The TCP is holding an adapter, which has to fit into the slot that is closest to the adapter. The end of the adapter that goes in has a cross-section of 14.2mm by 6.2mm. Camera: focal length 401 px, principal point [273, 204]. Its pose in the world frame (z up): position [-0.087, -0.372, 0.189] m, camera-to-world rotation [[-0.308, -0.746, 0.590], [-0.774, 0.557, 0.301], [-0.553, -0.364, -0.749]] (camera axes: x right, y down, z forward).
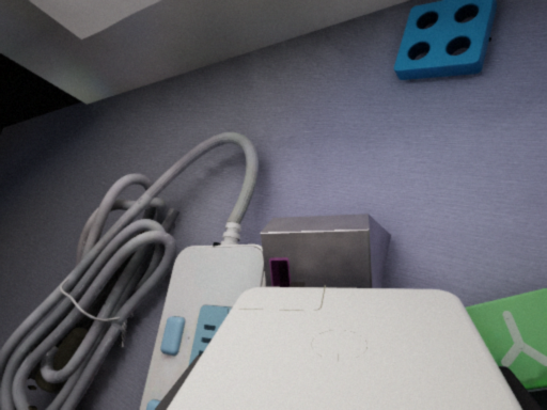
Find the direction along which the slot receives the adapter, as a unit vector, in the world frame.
[0.67, 0.00, -0.75]
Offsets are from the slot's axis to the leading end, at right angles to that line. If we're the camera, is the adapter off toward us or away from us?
away from us
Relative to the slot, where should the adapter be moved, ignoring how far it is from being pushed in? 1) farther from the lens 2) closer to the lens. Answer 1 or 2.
2
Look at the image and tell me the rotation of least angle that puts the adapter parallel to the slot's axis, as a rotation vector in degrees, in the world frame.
[-1, 0, -1]
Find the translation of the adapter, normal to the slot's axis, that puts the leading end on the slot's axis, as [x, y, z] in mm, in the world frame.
[7.5, 3.1, 6.7]
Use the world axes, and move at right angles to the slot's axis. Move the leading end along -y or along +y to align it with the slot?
+y
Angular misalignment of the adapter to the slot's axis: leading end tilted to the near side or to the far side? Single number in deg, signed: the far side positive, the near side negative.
0.9
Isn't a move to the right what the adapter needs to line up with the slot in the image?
No
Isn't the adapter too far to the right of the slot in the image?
Yes
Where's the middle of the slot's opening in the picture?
[280, 277]
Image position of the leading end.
[299, 297]
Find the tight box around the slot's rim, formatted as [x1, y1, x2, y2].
[270, 260, 290, 294]
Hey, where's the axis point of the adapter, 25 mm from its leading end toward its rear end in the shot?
[289, 329]
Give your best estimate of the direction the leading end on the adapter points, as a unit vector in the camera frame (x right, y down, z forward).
[0.20, -0.21, 0.96]
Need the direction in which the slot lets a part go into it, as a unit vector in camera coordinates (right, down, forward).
[0.21, -0.22, 0.95]
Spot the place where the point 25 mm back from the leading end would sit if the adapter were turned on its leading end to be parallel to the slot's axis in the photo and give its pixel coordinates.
[288, 330]
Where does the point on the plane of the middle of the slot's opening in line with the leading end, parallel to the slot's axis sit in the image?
[300, 292]
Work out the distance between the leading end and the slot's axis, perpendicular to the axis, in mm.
10.5 mm
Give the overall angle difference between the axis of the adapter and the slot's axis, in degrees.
1.0 degrees
